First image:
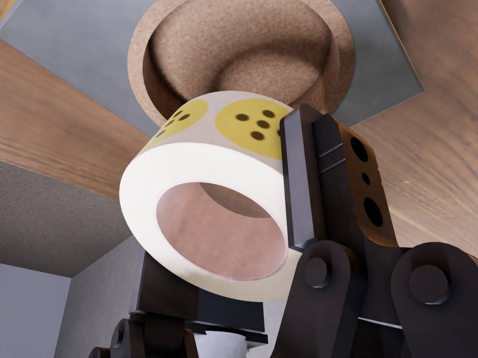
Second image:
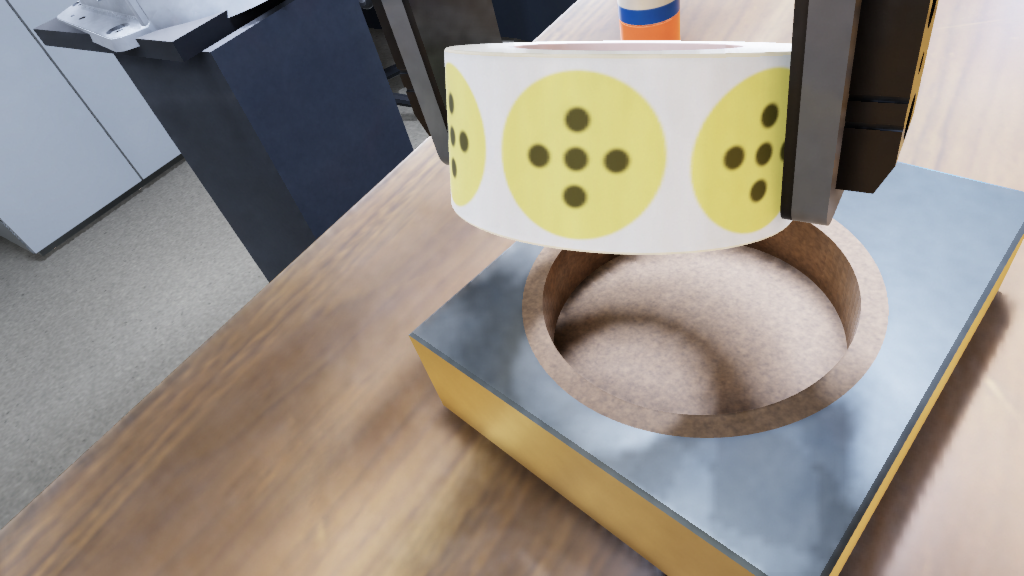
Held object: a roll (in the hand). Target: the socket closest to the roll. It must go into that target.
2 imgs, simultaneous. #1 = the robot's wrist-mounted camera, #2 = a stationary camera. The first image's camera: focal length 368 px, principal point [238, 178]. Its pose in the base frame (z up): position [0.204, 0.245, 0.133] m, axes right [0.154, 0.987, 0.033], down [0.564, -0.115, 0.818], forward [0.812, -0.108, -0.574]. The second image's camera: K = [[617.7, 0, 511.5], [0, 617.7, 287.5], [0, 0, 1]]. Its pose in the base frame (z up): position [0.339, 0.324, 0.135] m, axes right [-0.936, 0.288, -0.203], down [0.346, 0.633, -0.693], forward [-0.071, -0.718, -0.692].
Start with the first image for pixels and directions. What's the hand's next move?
Tilt the roll's rear end 19 degrees right and 15 degrees away from the camera, pivoting on its leading end. Move the roll 15 mm towards the camera. Then guide it straight in.
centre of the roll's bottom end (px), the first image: [246, 176]
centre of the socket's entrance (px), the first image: [241, 82]
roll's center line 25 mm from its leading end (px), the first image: [221, 229]
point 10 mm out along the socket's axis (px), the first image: [242, 102]
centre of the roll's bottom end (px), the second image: [615, 198]
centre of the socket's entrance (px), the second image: [690, 285]
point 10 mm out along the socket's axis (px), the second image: [690, 253]
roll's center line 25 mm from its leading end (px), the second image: [624, 60]
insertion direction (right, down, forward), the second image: [0.20, 0.69, 0.69]
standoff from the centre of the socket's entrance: 30 mm
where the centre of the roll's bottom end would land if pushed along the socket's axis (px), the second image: [627, 303]
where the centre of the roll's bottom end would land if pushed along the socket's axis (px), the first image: [243, 113]
